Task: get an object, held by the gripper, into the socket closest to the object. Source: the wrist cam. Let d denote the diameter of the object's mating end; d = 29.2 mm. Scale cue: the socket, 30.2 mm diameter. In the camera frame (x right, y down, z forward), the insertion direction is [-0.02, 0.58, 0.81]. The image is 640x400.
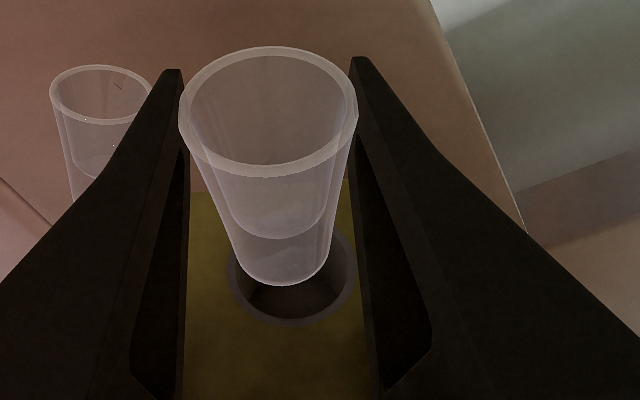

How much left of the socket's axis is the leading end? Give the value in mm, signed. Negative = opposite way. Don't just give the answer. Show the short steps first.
Leading end at (282,245), socket at (291,266)
Gap along the axis ≈ 6.6 mm
Pushed straight in, it lands at (283,258)
Its miss has a component of 7.7 px left
Scale that way ≈ 3.74 px/mm
Offset = 7.7 / 3.74 = 2.1 mm
Final answer: 2.1

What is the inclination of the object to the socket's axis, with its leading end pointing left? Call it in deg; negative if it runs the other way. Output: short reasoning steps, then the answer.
Leading end at (282,245)
50 mm back along its center line: (268,105)
If it were straight, that would be at (273,107)
The difference has a component of 5.3 px left
At about 5.36 px/mm, that's 5.3 / 5.36 = 1.0 mm
Its rear end leans asin(1.0 / 50) = 1° that way, so its leading end points right
Final answer: -1

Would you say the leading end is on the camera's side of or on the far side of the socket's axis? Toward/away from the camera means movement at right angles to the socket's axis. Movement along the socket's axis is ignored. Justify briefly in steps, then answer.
Leading end at (282,245), socket at (291,266)
Gap along the axis ≈ 6.6 mm
Pushed straight in, it lands at (283,258)
Its miss has a component of 8.2 px away from the camera
Scale that way ≈ 3.27 px/mm
Offset = 8.2 / 3.27 = 2.5 mm
Final answer: Far side

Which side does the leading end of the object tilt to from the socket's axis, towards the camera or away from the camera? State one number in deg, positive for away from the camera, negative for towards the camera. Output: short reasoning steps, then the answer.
Leading end at (282,245)
50 mm back along its center line: (268,105)
If it were straight, that would be at (273,107)
The difference has a component of 1.5 px away from the camera
At about 3.81 px/mm, that's 1.5 / 3.81 = 0.4 mm
Its rear end leans asin(0.4 / 50) = 0° that way
Final answer: 0
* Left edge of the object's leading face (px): (235,248)
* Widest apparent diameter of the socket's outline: 113 px
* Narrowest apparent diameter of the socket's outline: 99 px
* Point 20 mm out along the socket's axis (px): (290,224)
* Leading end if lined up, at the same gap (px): (291,253)
